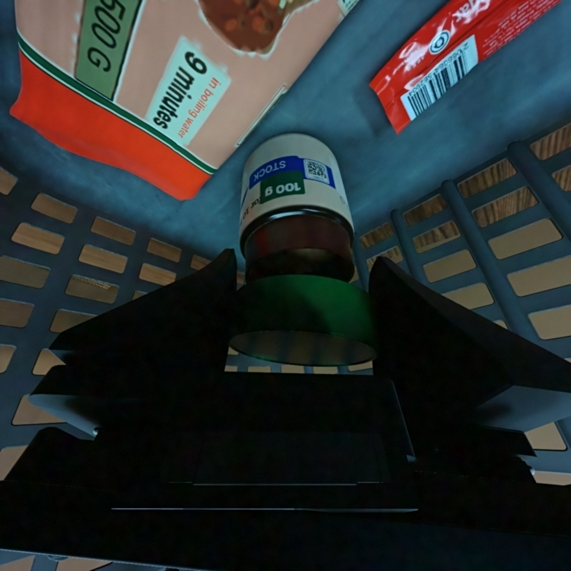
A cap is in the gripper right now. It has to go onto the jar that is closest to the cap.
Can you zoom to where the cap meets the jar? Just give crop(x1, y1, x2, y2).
crop(180, 160, 420, 400)
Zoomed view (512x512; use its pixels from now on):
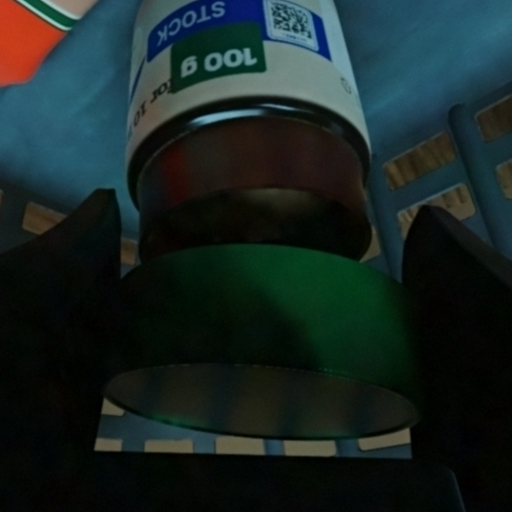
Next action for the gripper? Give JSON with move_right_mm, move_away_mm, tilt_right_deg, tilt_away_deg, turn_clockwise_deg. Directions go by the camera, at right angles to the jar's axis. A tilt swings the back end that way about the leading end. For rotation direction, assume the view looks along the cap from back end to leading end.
{"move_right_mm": -0.5, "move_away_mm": 8.2, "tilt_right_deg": 8, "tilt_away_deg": 1, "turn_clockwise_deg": 0}
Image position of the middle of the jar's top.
(254, 253)
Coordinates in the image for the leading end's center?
(262, 317)
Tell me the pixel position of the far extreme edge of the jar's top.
(259, 300)
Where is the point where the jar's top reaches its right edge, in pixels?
(372, 242)
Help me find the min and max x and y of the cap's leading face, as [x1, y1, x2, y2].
[114, 242, 418, 363]
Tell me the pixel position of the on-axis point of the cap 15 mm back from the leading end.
(258, 384)
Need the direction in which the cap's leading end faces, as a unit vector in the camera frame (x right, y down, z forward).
[0.09, -0.88, 0.46]
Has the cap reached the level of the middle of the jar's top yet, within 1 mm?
No
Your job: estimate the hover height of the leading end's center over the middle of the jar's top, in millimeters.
21 mm
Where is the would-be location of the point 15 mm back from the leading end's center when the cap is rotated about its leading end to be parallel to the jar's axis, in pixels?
(268, 384)
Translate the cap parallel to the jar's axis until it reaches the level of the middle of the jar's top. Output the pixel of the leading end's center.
(255, 237)
